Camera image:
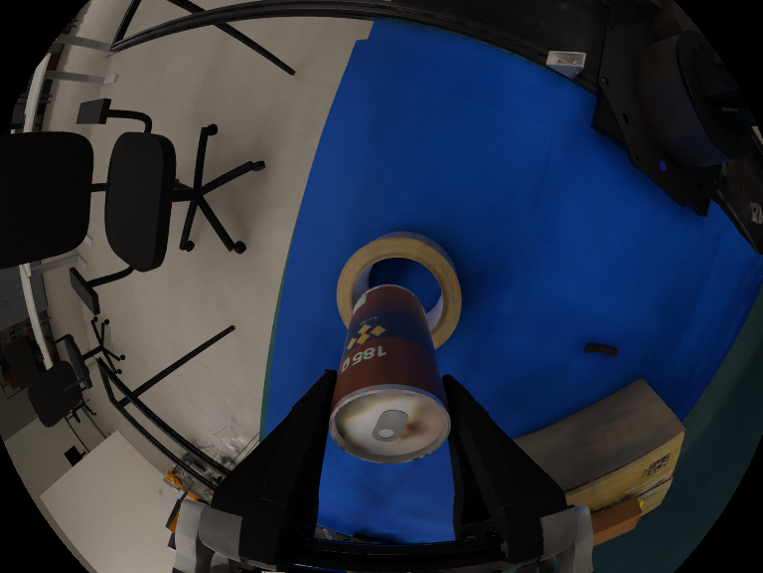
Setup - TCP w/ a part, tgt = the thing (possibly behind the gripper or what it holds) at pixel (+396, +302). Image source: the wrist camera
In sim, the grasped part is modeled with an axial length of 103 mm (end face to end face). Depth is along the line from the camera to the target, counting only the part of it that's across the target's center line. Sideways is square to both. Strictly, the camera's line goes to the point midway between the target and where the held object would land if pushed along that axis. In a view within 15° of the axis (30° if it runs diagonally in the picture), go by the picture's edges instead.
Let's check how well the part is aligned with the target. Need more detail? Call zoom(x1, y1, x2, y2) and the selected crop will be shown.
zoom(260, 180, 580, 500)
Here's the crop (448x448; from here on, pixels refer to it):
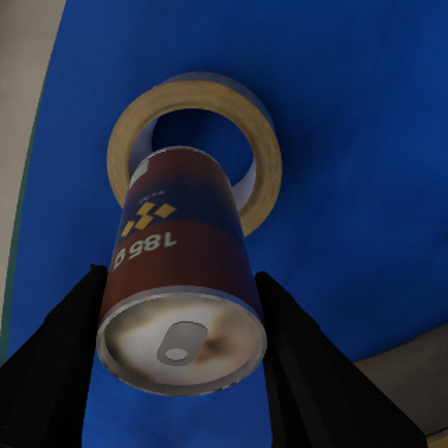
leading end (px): (179, 191)
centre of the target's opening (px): (190, 170)
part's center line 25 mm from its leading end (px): (179, 217)
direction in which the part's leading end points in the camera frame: [0.01, -0.38, 0.93]
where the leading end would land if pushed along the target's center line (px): (190, 169)
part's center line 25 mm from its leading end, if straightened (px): (169, 211)

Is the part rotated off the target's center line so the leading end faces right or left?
left

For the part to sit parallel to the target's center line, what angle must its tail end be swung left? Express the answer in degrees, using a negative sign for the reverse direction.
12
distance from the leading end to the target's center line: 0.8 mm
